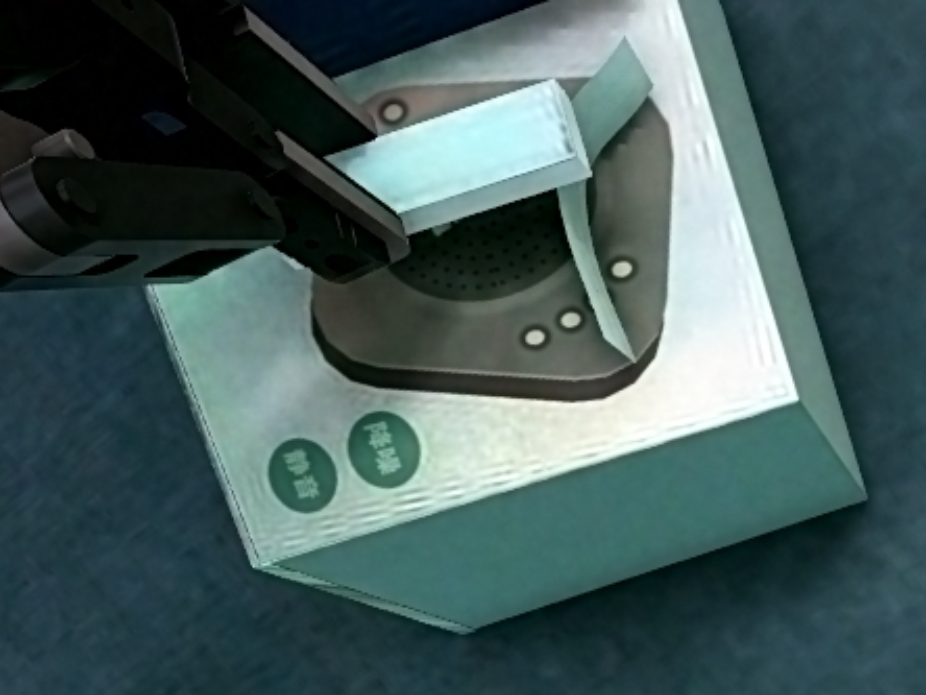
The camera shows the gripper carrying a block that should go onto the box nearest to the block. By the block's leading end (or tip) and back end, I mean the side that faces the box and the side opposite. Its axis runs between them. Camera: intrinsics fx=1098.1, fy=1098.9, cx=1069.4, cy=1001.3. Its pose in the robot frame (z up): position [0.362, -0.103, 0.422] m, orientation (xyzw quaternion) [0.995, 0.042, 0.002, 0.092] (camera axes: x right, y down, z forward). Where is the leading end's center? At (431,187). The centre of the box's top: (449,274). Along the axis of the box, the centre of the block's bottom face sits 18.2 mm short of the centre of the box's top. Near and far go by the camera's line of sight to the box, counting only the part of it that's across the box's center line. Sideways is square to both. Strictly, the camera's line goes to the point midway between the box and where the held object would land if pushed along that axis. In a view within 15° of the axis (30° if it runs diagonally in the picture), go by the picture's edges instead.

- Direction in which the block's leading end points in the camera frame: [0.06, -0.08, 1.00]
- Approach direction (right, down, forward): [0.00, -0.18, 0.98]
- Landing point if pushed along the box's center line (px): (471,225)
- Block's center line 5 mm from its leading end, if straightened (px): (419,176)
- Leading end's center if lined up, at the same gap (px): (408,240)
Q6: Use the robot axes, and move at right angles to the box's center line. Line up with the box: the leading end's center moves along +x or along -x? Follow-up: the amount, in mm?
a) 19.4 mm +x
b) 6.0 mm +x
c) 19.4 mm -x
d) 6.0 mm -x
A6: d
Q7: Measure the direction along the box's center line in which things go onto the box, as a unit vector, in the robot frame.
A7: [0.00, 0.00, -1.00]
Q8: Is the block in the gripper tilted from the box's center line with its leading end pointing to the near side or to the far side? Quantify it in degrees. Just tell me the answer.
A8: Near side, 6 degrees
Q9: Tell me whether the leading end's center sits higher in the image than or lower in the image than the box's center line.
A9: Higher
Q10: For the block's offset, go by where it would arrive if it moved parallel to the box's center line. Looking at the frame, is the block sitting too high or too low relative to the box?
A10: Too high
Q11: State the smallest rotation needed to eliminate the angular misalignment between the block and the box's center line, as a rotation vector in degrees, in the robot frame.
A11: [6, 4, 0]
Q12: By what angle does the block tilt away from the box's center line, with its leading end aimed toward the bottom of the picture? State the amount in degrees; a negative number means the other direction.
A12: +2
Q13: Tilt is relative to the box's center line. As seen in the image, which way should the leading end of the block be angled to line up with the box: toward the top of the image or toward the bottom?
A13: top
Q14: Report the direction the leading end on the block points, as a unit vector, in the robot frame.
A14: [0.06, -0.10, -0.99]
